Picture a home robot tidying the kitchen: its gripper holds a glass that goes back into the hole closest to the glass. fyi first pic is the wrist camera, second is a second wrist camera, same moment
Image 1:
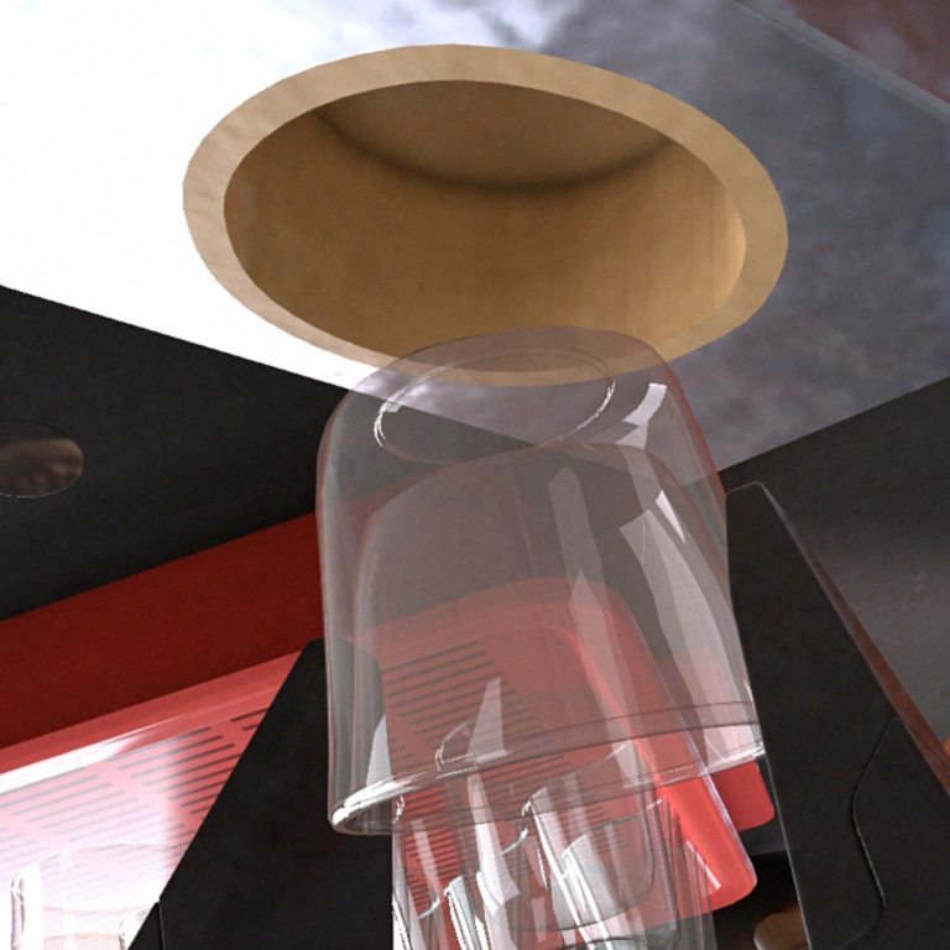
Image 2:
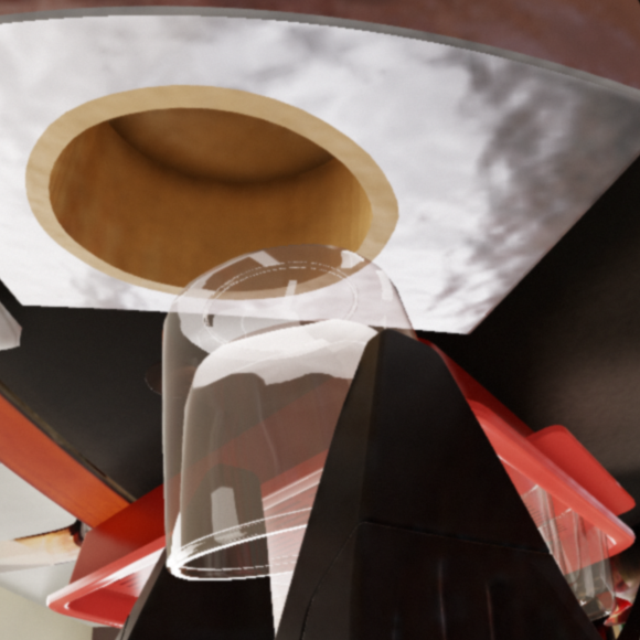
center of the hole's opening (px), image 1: [482, 257]
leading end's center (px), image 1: [498, 405]
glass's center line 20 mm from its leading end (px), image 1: [527, 552]
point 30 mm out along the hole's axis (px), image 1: [460, 520]
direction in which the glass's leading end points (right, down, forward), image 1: [-0.17, -0.91, 0.38]
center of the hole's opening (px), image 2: [206, 220]
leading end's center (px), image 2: [284, 307]
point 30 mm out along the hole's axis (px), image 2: [183, 393]
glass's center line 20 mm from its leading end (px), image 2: [299, 400]
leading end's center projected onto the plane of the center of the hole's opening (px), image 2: [286, 280]
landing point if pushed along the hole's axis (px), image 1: [501, 363]

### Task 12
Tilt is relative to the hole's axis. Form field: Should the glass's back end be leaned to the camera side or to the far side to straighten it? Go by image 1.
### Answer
The back end should be leaned 2° to the far side.

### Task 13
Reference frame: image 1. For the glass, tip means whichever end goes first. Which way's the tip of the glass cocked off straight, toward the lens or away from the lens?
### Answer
Away

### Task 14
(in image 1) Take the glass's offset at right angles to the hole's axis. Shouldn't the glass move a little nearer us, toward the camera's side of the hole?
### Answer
Yes

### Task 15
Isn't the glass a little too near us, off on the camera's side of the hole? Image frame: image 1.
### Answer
No

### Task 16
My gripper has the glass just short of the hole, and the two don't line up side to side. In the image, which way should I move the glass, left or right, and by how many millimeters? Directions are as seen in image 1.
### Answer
Left, 3 mm

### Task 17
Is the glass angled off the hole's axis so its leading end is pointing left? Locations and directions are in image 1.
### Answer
yes

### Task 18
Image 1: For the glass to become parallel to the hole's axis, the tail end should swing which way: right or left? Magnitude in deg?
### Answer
14° left
